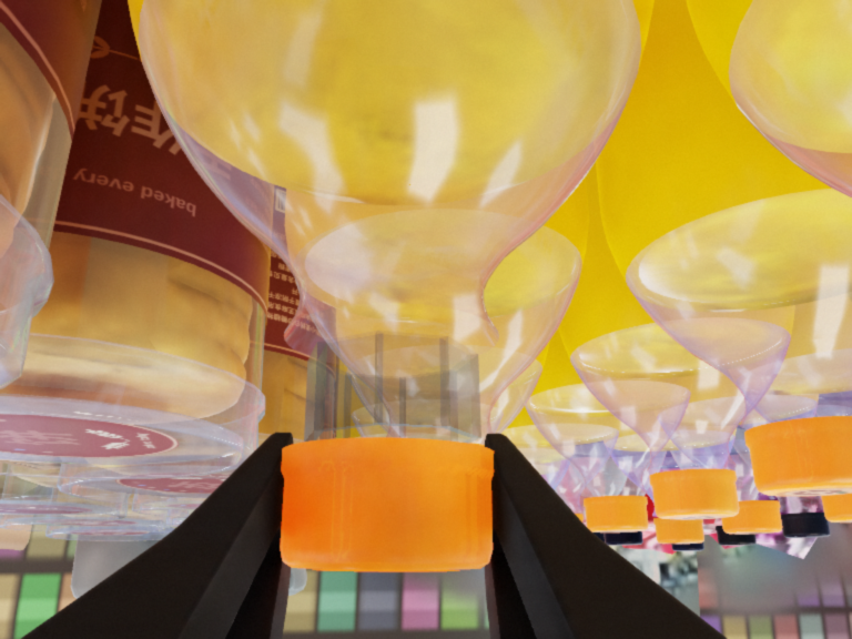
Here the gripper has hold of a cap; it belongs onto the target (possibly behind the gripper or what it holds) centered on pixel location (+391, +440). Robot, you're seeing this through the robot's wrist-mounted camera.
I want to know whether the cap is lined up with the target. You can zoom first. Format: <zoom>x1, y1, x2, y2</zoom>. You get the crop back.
<zoom>260, 349, 550, 639</zoom>
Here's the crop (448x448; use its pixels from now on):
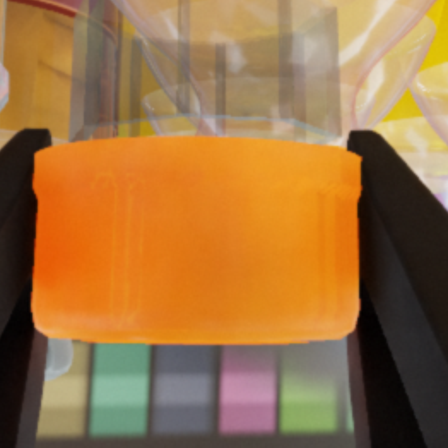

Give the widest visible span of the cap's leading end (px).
329 px

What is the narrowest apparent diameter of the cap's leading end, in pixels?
44 px

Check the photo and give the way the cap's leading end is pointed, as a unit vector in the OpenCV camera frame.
[0.01, -0.95, 0.31]

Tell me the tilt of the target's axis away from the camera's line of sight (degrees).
80 degrees

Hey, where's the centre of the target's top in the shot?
(203, 140)

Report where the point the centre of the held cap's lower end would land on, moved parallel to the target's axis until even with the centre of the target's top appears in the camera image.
(199, 144)

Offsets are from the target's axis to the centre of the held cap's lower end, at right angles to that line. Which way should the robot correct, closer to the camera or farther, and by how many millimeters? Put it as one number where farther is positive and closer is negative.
-2.2 mm

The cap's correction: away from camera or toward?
Toward the camera.

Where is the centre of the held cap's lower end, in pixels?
(199, 161)

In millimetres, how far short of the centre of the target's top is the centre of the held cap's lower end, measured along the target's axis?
1.6 mm

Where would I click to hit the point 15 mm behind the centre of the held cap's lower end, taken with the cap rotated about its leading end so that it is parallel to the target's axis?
(198, 324)

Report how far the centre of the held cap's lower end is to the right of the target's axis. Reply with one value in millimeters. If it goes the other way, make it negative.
-0.4

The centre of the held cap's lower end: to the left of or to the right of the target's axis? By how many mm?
left, 0.4 mm

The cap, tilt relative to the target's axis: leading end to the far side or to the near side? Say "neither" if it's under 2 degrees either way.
neither
